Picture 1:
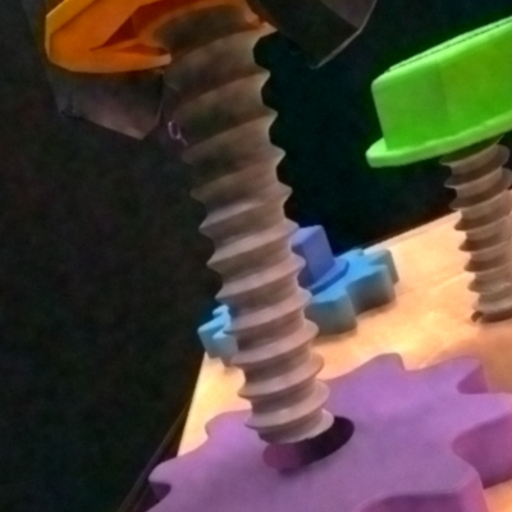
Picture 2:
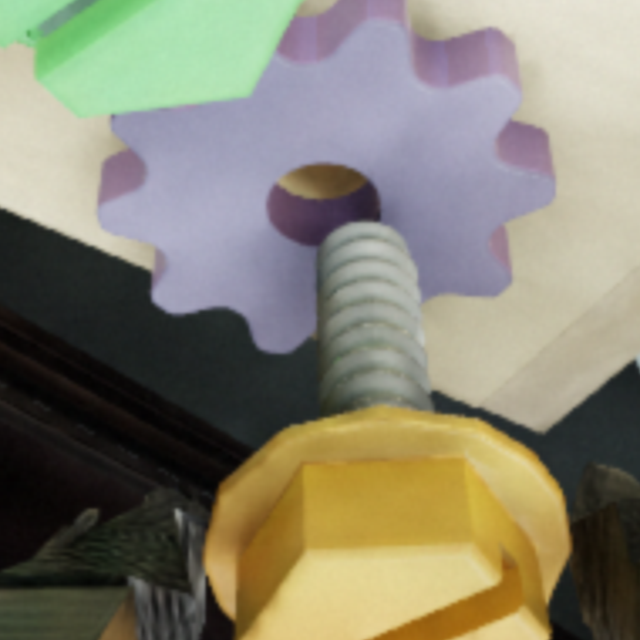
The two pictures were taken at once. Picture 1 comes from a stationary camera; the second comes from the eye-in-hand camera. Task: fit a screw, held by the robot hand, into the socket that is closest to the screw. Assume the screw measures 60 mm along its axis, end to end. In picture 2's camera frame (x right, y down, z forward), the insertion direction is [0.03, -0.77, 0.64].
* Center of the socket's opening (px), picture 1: (306, 440)
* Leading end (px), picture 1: (292, 428)
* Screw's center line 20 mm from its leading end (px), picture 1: (259, 273)
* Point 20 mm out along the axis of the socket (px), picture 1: (253, 309)
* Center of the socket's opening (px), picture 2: (323, 207)
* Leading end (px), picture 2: (362, 257)
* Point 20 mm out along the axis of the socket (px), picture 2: (325, 332)
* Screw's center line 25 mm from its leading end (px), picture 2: (371, 391)
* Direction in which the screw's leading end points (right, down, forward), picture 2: [0.03, -0.64, 0.77]
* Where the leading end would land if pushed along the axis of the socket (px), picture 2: (361, 227)
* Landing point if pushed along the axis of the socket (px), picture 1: (306, 460)

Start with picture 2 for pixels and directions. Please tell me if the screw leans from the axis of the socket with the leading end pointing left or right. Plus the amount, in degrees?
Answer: 1° left

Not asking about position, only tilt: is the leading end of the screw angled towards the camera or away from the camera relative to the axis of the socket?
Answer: Away

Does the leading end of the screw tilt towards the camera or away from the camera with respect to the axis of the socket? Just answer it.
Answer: Away

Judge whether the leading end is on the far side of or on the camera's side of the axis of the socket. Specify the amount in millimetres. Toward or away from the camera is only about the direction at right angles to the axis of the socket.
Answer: 3.6 mm to the far side

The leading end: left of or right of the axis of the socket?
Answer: Right

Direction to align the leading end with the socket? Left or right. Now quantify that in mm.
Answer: 4.4 mm left
